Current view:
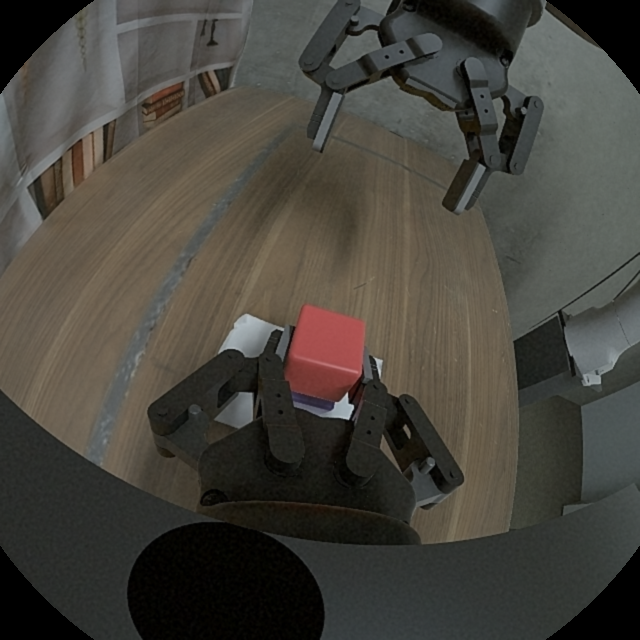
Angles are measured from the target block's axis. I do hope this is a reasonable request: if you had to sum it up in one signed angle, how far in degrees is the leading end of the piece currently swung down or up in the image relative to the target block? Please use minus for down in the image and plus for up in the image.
-12°
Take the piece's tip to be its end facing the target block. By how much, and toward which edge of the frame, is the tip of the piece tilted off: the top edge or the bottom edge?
12° toward the bottom edge
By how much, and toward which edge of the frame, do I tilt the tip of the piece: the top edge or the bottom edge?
12° toward the top edge
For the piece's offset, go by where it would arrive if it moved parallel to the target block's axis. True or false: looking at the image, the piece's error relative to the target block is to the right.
False
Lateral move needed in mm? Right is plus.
3 mm
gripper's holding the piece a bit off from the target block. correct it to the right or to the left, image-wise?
to the right
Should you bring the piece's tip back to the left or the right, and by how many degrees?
The left, 2°
